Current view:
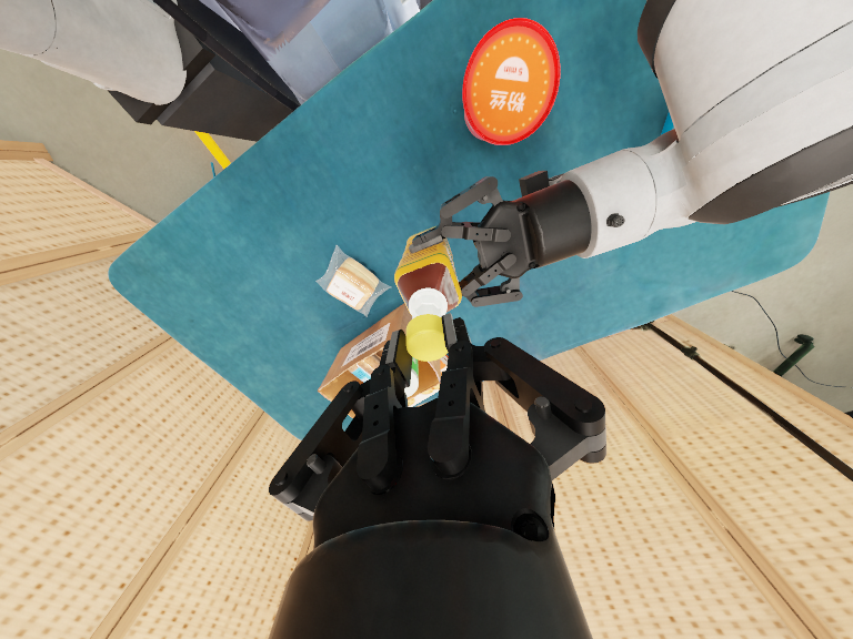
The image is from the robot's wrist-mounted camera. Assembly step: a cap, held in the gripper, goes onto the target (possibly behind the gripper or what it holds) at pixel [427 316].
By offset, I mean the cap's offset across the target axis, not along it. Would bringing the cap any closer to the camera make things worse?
No
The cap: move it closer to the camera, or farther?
Closer
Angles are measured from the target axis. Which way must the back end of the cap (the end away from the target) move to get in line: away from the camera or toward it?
Toward it
